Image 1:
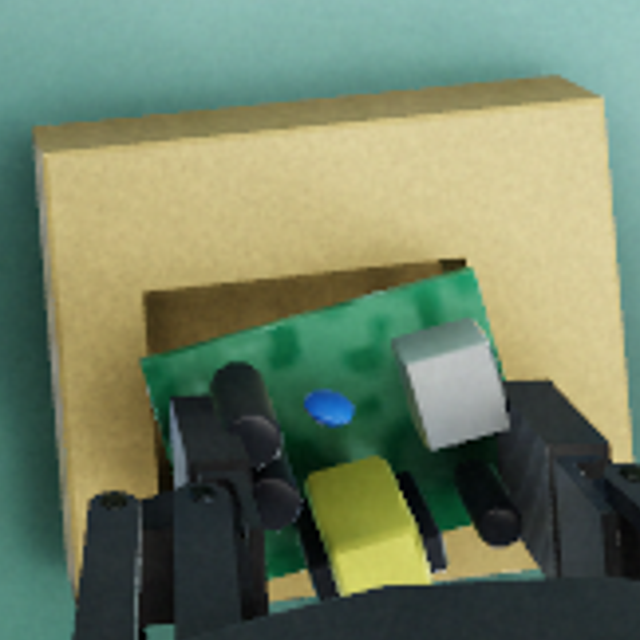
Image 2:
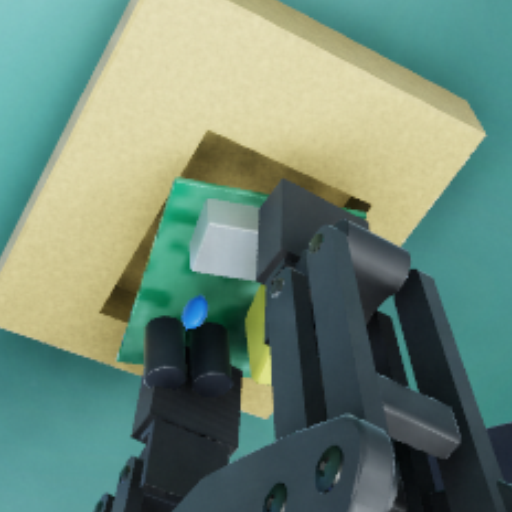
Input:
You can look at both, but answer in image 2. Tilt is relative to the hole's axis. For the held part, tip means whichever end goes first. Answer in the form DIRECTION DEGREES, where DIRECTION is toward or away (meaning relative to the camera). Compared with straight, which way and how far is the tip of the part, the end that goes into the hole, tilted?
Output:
toward 7
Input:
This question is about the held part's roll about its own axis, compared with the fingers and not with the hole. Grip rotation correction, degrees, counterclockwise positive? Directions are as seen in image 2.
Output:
-13°
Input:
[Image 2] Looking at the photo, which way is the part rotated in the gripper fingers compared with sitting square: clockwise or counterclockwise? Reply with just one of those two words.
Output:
counterclockwise
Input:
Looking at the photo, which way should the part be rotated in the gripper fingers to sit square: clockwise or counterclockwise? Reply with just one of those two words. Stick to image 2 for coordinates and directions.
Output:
clockwise
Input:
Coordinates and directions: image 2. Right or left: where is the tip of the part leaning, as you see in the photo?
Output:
left
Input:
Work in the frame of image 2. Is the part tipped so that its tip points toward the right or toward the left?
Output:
Its tip points toward the left.
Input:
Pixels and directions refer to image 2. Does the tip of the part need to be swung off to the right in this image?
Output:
Yes.
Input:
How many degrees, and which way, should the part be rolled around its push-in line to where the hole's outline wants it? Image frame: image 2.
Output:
12° clockwise.
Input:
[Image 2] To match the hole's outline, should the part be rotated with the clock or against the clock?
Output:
with
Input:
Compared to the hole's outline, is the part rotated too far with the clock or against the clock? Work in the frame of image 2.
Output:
against
